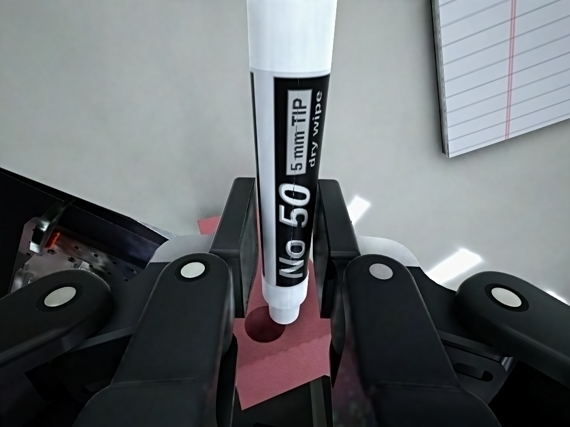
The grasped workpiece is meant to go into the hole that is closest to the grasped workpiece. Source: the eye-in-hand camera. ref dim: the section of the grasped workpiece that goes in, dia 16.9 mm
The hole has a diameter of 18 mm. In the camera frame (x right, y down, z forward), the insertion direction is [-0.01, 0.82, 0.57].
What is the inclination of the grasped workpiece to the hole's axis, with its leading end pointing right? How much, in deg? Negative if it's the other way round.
-0.7
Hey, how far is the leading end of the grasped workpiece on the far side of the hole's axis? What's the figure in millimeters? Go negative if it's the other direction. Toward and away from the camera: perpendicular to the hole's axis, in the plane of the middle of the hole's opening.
-2.7
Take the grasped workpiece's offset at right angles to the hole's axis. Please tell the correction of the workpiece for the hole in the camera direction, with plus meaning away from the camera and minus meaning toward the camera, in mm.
+2.7 mm
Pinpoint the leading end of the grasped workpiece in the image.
(284, 311)
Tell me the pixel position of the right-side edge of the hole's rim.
(286, 322)
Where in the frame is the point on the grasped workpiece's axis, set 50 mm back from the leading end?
(286, 209)
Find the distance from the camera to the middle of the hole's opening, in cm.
13.3 cm
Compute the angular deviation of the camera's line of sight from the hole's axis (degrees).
34.4°
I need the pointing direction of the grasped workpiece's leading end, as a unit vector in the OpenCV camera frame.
[-0.02, 0.82, 0.57]
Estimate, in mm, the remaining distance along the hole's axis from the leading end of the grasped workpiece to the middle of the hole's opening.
11.5 mm
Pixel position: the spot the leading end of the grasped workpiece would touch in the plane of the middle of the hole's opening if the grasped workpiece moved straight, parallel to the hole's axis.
(283, 327)
